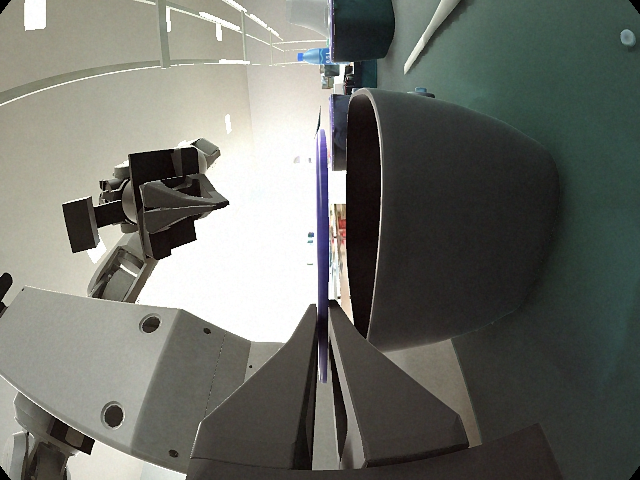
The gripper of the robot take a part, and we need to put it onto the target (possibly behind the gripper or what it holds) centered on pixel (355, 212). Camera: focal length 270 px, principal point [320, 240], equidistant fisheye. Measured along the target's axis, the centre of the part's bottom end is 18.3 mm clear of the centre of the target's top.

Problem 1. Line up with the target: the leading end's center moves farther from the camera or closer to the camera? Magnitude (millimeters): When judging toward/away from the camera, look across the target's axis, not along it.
Unclear from this view: somewhere between 19.0 mm closer and 1.0 mm farther. A closer look or another angle would help.

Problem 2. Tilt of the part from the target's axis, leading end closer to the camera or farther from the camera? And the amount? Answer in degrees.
1 degree farther

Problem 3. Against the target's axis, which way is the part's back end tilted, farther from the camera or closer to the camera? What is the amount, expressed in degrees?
1 degree closer

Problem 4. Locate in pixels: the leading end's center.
[325, 248]

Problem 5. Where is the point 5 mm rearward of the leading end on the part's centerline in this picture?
[317, 248]

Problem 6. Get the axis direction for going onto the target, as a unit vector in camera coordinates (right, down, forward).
[1.00, -0.02, -0.02]

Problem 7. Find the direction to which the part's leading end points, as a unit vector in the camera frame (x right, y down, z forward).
[1.00, -0.01, 0.00]

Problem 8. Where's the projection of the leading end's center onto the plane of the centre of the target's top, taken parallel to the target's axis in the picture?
[354, 248]

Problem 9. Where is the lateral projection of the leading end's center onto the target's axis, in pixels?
[325, 212]

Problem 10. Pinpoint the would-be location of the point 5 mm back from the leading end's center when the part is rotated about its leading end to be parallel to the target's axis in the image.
[317, 248]
